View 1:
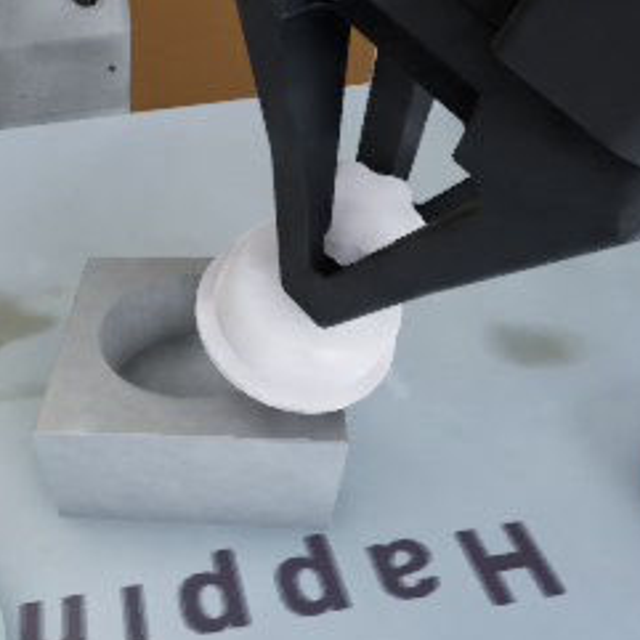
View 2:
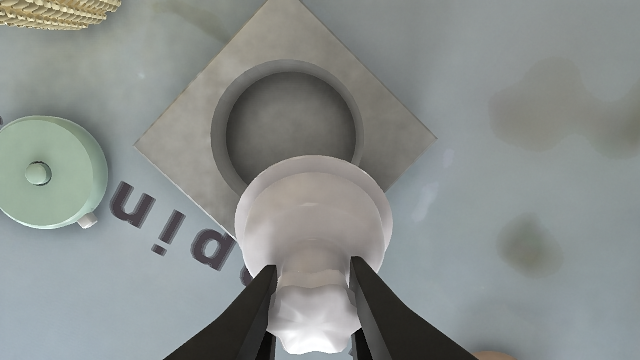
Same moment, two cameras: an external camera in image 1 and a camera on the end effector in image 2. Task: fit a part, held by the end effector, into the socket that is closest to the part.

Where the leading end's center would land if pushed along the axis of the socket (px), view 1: (288, 364)
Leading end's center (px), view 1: (293, 322)
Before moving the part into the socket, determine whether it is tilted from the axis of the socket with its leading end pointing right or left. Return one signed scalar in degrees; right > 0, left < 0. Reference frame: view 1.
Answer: -14
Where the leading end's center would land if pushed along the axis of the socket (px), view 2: (313, 215)
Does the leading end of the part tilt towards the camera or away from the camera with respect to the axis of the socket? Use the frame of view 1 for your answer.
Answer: Away
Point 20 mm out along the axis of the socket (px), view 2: (284, 137)
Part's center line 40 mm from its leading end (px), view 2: (313, 314)
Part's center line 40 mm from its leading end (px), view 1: (361, 215)
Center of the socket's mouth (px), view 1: (193, 329)
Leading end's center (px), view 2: (313, 224)
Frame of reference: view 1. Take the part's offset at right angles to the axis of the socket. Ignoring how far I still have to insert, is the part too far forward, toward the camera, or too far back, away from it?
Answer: It's too far forward.
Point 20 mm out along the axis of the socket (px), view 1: (191, 273)
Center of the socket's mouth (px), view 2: (287, 138)
